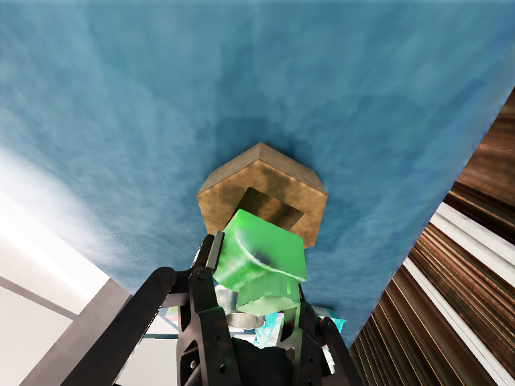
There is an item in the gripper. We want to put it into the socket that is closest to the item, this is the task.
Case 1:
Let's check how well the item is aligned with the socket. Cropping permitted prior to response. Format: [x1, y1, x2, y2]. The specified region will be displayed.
[140, 150, 350, 360]
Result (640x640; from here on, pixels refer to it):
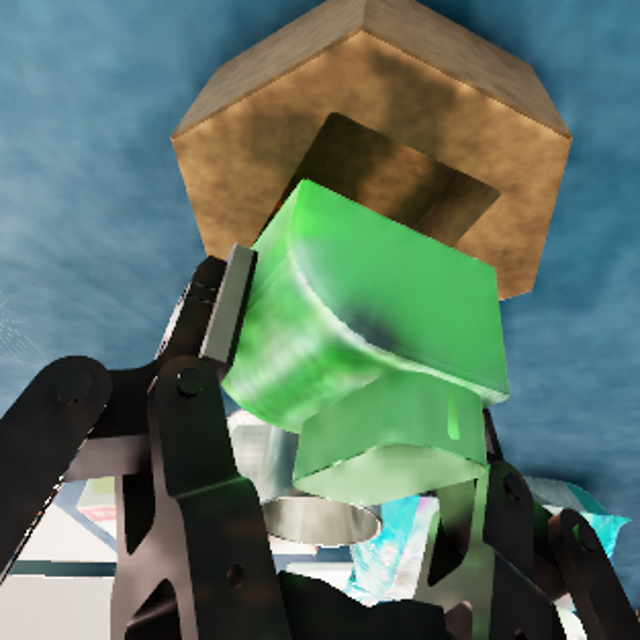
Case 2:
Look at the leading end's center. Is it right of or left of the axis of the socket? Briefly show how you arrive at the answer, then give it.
Leading end at [346, 277], socket at [368, 222]
Gap along the axis ≈ 21.6 mm
Pushed straight in, it lands at [351, 227]
Its miss has a component of 17.3 px left
Scale that way ≈ 2.86 px/mm
Offset = 17.3 / 2.86 = 6.0 mm
So: left
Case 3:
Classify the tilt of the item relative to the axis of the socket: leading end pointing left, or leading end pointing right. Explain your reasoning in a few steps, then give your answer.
Leading end at [346, 277]
30 mm back along its center line: [332, 377]
If it were straight, that would be at [338, 371]
The difference has a component of 5.9 px left
At about 3.83 px/mm, that's 5.9 / 3.83 = 1.5 mm
Its rear end leans asin(1.5 / 30) = 3° that way, so its leading end points right
So: right
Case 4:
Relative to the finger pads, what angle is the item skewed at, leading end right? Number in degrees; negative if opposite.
0
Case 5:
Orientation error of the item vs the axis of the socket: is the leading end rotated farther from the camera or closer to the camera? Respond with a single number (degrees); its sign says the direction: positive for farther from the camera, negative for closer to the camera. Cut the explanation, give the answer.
-7
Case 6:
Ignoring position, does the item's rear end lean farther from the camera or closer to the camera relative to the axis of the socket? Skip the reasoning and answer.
farther
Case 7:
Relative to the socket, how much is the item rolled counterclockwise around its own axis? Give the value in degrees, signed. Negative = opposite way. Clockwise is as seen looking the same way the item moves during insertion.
-3
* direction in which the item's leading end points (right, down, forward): [0.11, -0.64, 0.76]
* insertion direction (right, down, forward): [0.05, -0.55, 0.83]
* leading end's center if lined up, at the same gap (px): [366, 272]
